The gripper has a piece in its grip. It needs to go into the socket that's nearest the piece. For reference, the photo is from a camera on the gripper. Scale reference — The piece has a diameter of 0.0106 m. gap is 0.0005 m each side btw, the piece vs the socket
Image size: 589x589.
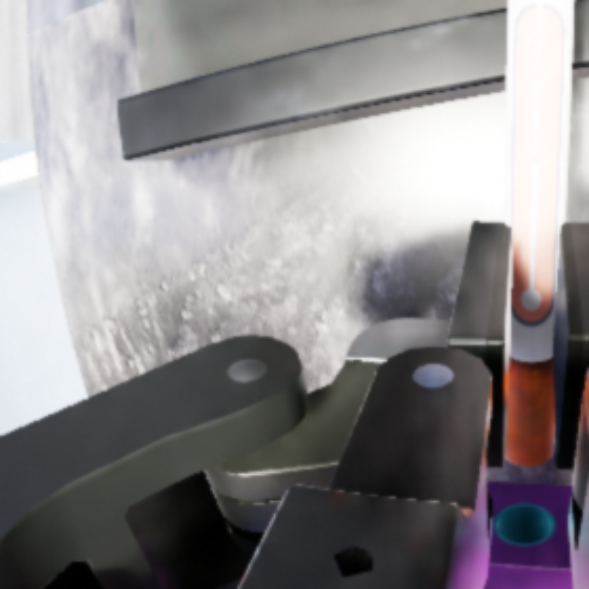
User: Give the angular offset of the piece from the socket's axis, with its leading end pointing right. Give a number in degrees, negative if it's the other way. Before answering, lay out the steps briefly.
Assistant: Leading end at (527, 450)
50 mm back along its center line: (535, 206)
If it were straight, that would be at (529, 203)
The difference has a component of 5.4 px right
At about 6.21 px/mm, that's 5.4 / 6.21 = 0.9 mm
Its rear end leans asin(0.9 / 50) = 1° that way, so its leading end points left
Answer: -1
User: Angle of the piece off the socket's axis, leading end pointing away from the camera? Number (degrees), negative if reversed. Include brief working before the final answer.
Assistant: Leading end at (527, 450)
50 mm back along its center line: (535, 206)
If it were straight, that would be at (529, 203)
The difference has a component of 2.6 px towards the camera
At about 1.74 px/mm, that's 2.6 / 1.74 = 1.5 mm
Its rear end leans asin(1.5 / 50) = 2° that way, so its leading end points away from the camera
Answer: 2
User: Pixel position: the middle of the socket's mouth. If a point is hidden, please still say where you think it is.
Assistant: (524, 524)
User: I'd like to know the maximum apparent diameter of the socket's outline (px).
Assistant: 55 px
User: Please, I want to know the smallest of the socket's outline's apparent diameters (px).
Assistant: 37 px
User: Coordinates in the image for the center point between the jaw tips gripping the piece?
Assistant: (533, 274)
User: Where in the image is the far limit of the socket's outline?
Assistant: (524, 506)
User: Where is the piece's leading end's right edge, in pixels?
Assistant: (553, 451)
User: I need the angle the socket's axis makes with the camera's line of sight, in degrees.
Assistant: 45°
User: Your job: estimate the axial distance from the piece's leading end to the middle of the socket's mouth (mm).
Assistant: 21.0 mm
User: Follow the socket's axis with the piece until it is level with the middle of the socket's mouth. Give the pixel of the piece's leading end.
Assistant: (527, 525)
